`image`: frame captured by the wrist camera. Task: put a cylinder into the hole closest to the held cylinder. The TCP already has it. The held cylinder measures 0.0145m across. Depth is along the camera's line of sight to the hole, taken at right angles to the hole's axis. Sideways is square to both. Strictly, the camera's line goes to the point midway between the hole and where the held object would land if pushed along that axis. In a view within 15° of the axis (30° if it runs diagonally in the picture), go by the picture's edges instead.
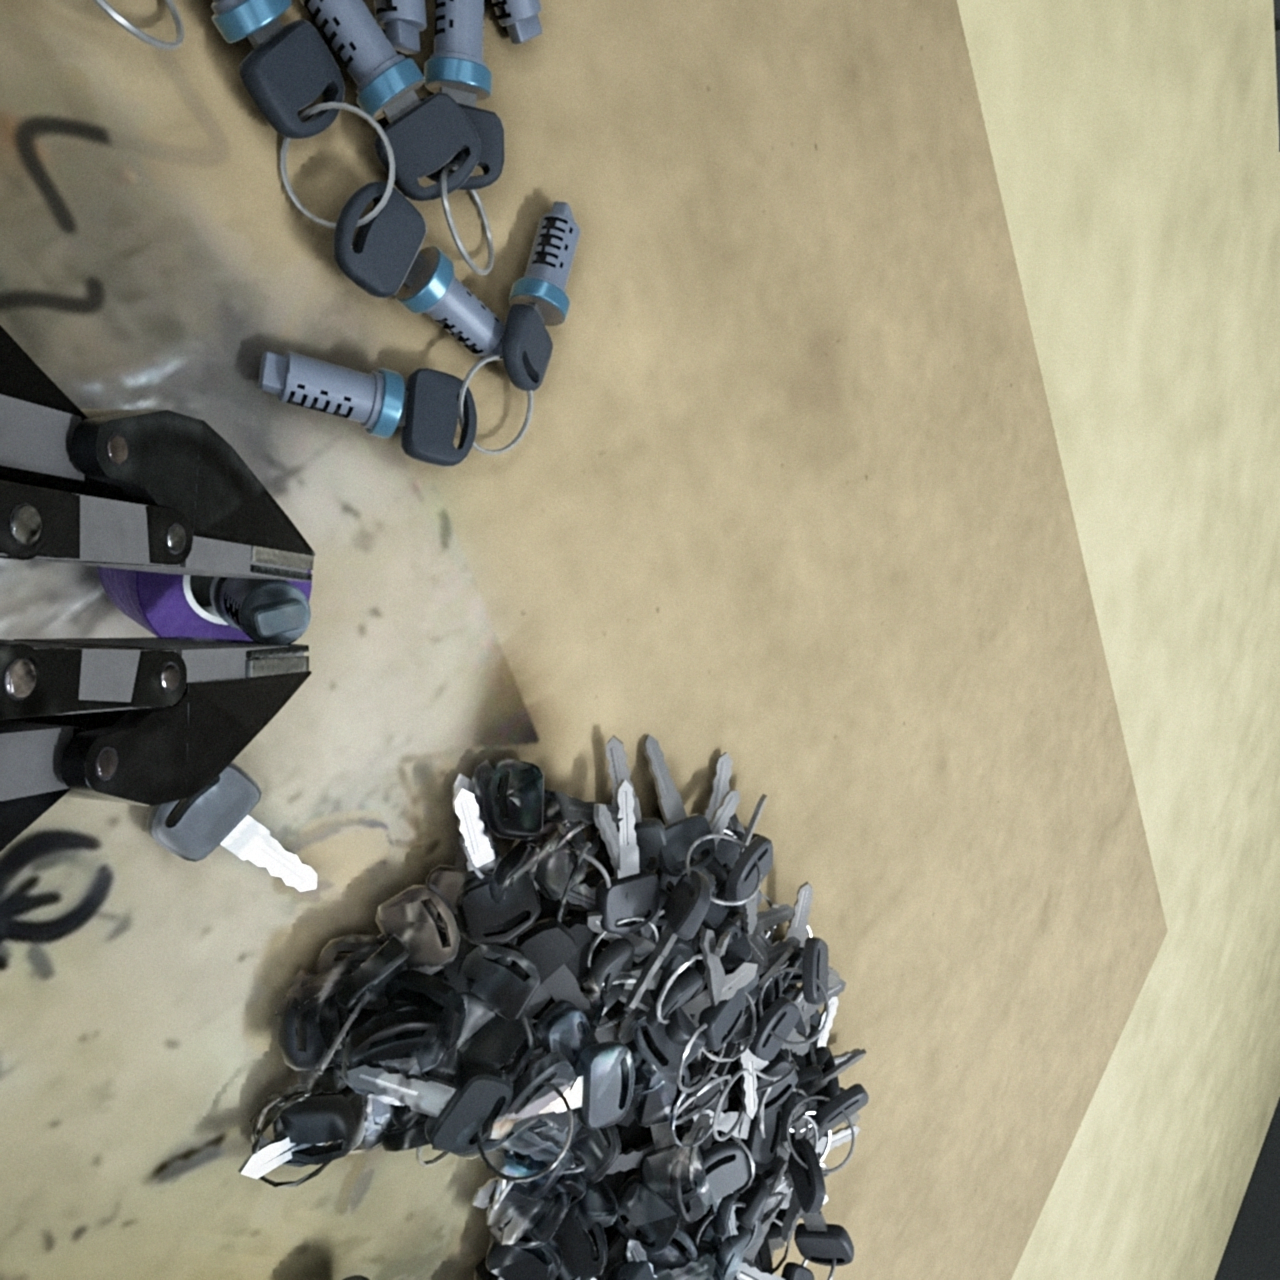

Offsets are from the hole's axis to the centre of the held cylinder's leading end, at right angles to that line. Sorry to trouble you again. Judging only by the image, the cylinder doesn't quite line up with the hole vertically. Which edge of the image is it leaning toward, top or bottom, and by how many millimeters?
Bottom, 0.7 mm

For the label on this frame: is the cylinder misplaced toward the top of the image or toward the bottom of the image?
Bottom

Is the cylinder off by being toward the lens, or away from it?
Away from the lens, 3.2 mm.

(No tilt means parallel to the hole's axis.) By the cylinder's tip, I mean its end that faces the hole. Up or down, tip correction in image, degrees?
Down 4°

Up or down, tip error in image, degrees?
Up 4°

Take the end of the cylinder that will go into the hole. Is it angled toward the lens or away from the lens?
Away from the lens

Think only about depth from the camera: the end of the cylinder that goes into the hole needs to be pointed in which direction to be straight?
Toward the camera

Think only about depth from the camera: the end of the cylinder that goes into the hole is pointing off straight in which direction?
Away from the camera
